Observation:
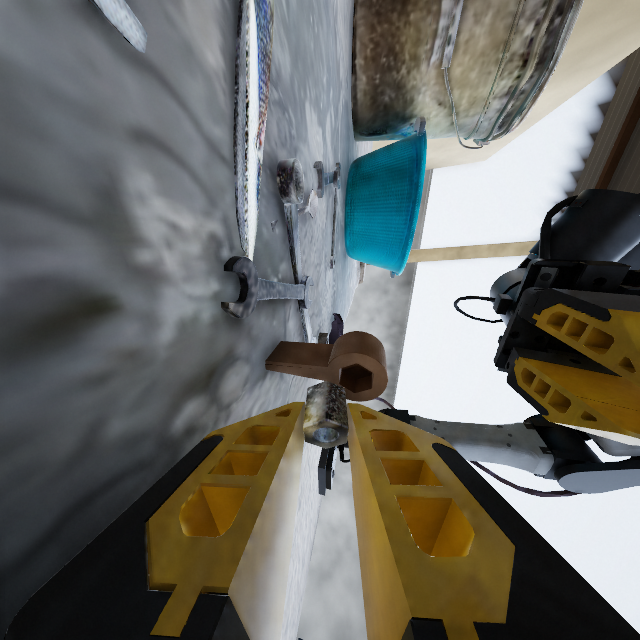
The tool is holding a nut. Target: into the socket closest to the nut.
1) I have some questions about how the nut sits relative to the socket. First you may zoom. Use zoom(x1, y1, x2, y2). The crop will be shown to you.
zoom(270, 330, 410, 470)
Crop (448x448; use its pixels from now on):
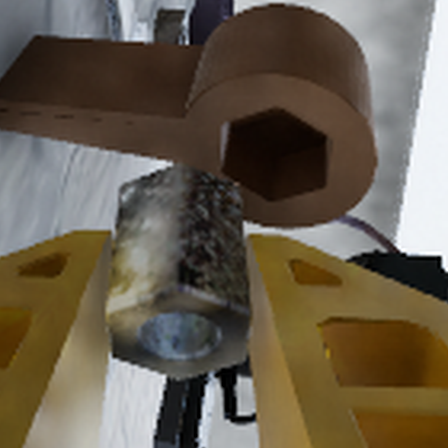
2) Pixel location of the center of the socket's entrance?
(274, 156)
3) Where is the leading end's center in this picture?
(179, 209)
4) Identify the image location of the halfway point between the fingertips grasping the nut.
(176, 261)
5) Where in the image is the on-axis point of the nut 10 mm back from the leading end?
(179, 271)
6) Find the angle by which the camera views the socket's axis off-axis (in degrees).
41°
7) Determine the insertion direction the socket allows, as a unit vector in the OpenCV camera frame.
[0.22, -0.41, 0.88]
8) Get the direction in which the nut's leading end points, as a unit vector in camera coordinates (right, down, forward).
[0.03, -0.51, 0.86]
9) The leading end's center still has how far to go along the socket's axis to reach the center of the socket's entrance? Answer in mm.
18.7 mm
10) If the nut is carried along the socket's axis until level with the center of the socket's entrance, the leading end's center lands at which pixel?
(200, 128)
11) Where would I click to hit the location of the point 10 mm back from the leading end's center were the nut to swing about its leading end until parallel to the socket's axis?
(165, 265)
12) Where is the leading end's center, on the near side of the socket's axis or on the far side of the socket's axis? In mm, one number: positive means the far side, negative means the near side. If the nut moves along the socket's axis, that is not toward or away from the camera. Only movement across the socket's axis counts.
-2.5
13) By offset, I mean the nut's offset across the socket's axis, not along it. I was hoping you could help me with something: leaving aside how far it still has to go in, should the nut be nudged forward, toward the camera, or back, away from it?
back
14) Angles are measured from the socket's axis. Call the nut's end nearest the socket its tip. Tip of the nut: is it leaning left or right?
Left.
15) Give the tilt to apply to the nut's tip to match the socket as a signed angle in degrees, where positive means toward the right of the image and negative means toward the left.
+11°
